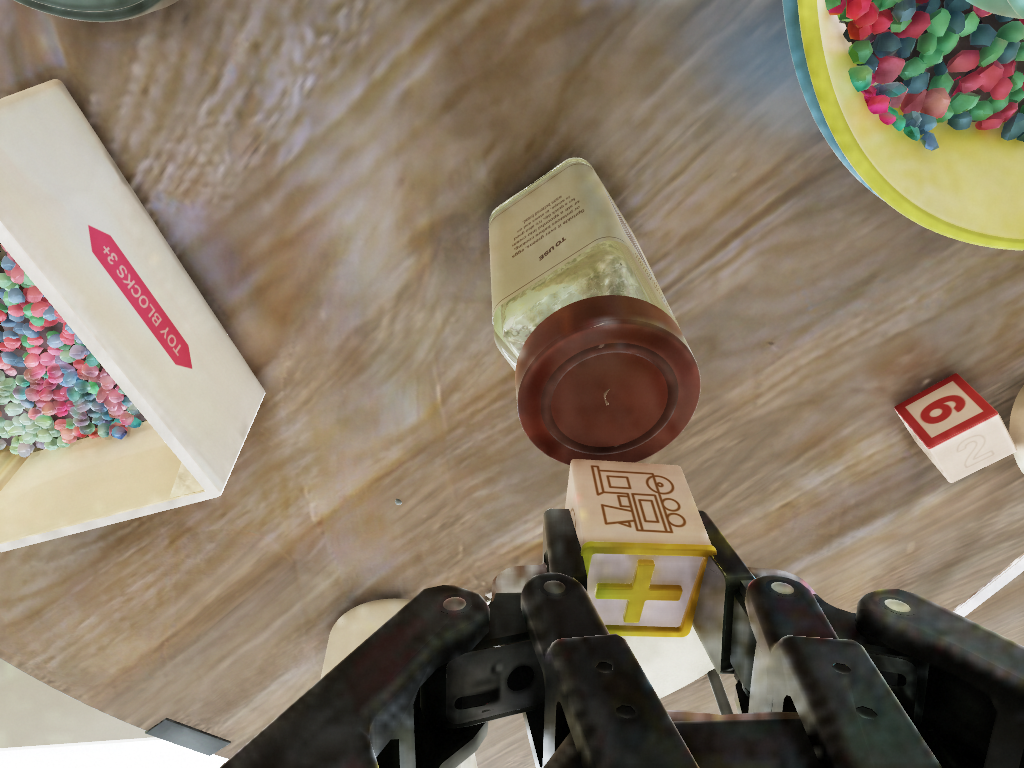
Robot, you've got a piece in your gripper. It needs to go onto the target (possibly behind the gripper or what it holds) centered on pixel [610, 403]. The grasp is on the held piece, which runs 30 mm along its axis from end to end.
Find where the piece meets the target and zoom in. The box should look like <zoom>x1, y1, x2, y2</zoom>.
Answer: <zoom>320, 250, 790, 720</zoom>
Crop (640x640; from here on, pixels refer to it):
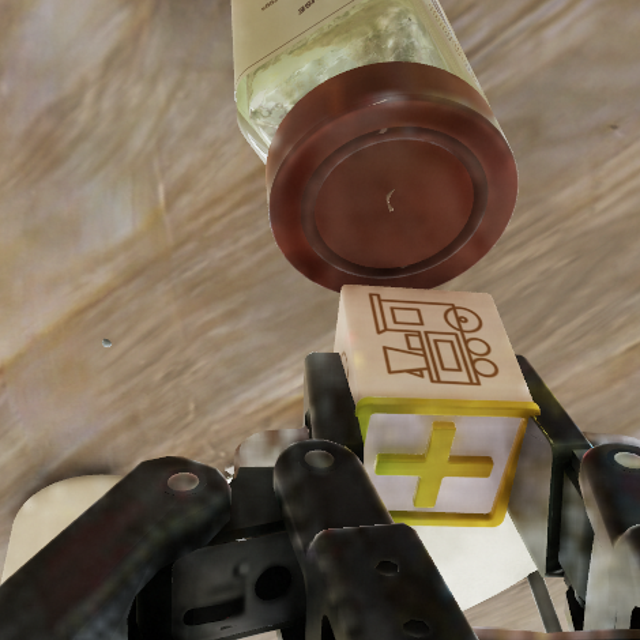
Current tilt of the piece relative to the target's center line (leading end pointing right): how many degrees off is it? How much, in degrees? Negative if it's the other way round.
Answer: 1
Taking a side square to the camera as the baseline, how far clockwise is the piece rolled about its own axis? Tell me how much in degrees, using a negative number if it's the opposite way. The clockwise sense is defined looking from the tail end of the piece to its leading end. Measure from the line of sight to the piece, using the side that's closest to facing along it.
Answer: 17
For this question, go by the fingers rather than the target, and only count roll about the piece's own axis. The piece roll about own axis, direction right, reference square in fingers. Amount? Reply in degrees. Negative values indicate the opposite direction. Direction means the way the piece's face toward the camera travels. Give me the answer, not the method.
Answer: 2
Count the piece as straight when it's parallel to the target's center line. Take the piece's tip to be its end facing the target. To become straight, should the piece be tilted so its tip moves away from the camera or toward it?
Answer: It should be tilted so its tip moves toward the camera.
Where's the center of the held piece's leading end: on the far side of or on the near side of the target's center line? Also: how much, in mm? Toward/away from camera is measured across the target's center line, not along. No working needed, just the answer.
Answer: Far side, 30.0 mm
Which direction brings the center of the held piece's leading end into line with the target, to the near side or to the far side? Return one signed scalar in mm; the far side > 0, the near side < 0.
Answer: -30.0
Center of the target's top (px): (395, 209)
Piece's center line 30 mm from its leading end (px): (433, 469)
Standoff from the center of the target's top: 4.7 mm
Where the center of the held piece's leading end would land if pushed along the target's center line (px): (402, 328)
